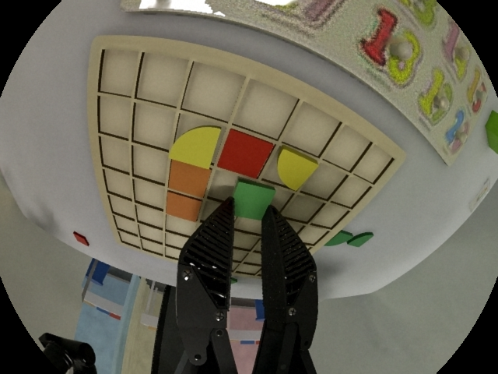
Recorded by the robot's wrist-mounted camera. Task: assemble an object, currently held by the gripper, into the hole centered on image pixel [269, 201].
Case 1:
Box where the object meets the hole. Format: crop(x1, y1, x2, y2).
crop(170, 90, 340, 260)
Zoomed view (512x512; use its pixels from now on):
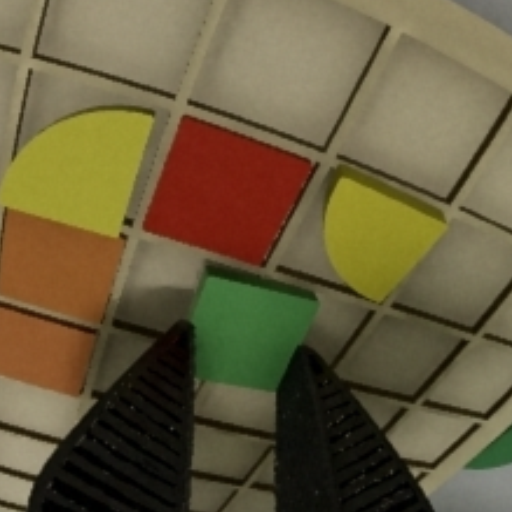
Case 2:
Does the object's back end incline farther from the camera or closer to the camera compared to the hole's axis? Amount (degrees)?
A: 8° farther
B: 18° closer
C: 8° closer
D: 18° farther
C
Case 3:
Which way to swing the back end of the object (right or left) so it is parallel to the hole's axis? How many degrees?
10° left
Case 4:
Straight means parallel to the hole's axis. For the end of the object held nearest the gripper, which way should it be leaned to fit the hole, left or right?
left
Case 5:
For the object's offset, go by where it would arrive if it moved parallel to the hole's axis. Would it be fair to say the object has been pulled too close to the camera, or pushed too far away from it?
pulled
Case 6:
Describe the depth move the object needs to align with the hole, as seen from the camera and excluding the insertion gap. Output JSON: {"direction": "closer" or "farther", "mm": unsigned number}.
{"direction": "farther", "mm": 8.6}
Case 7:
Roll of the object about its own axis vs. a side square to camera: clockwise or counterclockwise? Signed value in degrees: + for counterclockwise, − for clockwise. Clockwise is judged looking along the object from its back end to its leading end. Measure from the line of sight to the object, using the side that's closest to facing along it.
-35
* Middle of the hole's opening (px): (300, 335)
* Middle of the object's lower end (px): (241, 327)
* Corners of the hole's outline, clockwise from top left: (270, 277), (377, 311), (324, 383), (225, 358)
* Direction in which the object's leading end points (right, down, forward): [-0.17, -0.51, 0.84]
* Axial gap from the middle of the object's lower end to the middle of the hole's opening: 4.6 mm
